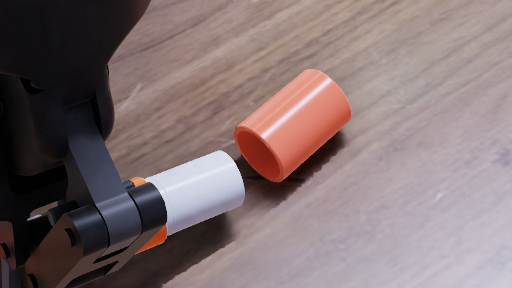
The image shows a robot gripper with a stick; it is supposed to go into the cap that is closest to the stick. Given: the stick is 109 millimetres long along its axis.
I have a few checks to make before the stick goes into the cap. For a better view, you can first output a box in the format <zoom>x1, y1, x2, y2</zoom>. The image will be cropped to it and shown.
<zoom>140, 80, 320, 260</zoom>
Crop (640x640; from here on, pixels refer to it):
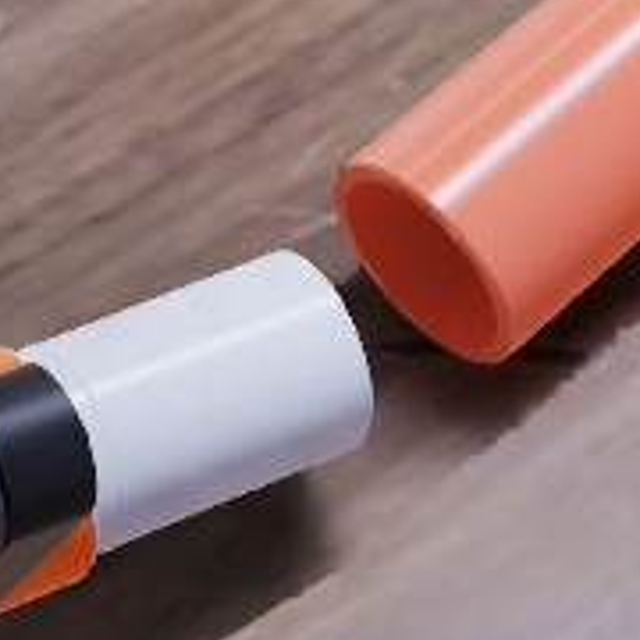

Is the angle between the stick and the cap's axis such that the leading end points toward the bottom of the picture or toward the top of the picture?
Down

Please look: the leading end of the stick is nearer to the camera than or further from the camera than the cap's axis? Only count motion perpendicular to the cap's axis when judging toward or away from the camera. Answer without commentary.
Nearer

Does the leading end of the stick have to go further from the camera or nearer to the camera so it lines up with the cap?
Further
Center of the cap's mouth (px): [420, 265]
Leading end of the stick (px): [316, 349]
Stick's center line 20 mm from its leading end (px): [139, 419]
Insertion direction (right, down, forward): [0.70, -0.60, 0.39]
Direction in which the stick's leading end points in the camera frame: [0.84, -0.33, 0.44]
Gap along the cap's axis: 15.3 mm
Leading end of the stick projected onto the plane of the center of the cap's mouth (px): [426, 255]
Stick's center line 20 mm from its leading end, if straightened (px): [168, 476]
